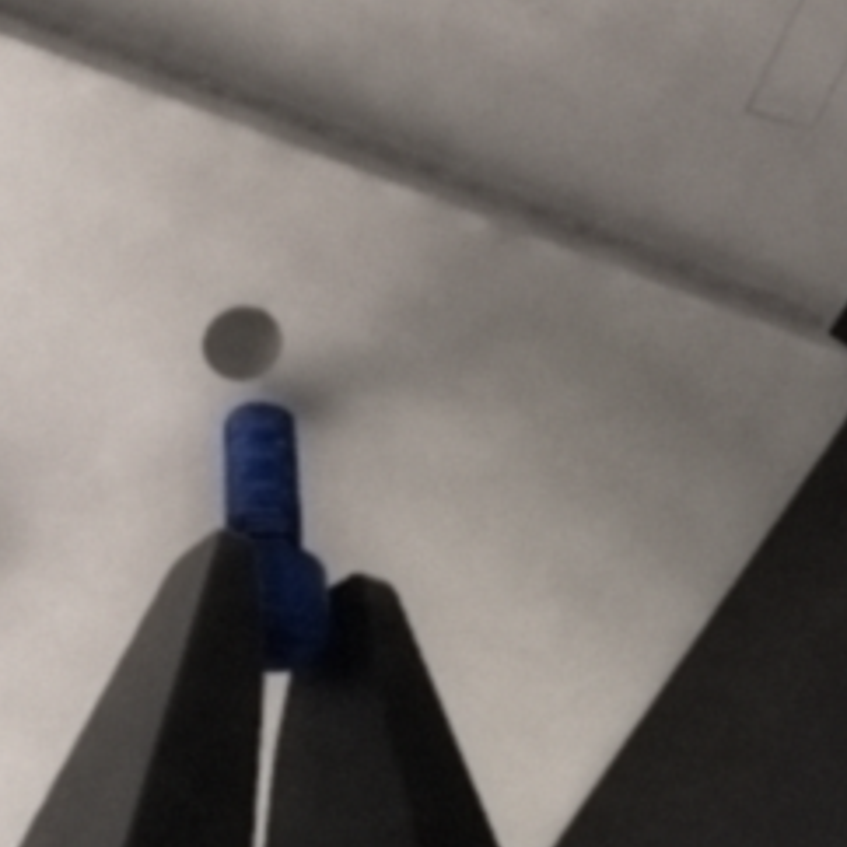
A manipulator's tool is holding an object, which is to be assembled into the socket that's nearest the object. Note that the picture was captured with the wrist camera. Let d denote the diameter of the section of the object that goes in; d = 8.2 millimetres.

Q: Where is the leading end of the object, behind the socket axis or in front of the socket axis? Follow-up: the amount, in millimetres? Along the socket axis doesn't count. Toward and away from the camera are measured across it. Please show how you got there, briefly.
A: Leading end at [259, 422], socket at [243, 344]
Gap along the axis ≈ 2.6 mm
Pushed straight in, it lands at [256, 411]
Its miss has a component of 68.3 px away from the viewer
Scale that way ≈ 7.78 px/mm
Offset = 68.3 / 7.78 = 8.8 mm
Final answer: 8.8 mm behind

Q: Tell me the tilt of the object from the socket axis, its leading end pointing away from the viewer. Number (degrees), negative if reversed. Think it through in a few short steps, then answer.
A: Leading end at [259, 422]
20 mm back along its center line: [264, 571]
If it were straight, that would be at [284, 515]
The difference has a component of 57.4 px away from the viewer
At about 8.24 px/mm, that's 57.4 / 8.24 = 7.0 mm
Its back end leans asin(7.0 / 20) = 20° that way, so its leading end points toward the viewer
Final answer: -20

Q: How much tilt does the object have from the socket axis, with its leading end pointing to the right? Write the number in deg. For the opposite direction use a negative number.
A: 10
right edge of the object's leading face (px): [294, 417]
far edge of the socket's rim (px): [253, 379]
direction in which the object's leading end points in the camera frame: [0.00, -0.74, 0.67]
